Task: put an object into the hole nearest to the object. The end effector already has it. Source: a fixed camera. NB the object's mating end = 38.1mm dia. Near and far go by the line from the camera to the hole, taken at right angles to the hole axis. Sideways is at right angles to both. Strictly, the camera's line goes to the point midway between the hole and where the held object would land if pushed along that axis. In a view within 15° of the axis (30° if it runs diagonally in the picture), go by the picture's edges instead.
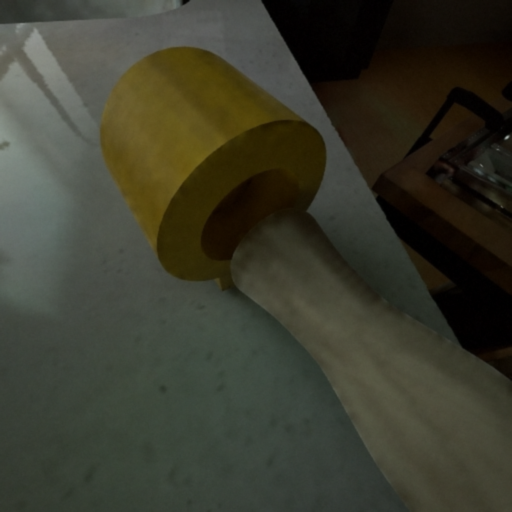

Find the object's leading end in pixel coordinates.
(265, 243)
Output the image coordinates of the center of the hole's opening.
(253, 221)
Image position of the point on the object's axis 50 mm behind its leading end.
(373, 354)
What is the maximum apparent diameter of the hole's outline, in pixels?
120 px
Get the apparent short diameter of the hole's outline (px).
60 px
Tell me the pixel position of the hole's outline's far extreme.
(267, 239)
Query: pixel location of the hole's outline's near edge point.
(229, 191)
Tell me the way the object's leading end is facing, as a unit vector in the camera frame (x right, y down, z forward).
[-0.60, -0.67, 0.43]
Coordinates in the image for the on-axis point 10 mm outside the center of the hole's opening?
(269, 240)
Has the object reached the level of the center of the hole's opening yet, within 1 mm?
No
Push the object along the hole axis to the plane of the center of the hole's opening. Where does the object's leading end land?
(255, 231)
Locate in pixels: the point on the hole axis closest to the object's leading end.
(264, 234)
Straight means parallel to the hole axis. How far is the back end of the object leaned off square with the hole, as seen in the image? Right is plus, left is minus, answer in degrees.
4°
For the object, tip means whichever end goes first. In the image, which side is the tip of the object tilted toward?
Left
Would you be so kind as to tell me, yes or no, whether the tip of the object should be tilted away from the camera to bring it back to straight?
No
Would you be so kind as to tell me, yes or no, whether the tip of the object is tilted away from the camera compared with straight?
Yes
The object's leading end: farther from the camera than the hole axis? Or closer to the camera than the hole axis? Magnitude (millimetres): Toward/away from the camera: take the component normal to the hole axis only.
Farther, 7.2 mm
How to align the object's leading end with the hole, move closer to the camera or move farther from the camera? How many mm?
Closer, 7.2 mm
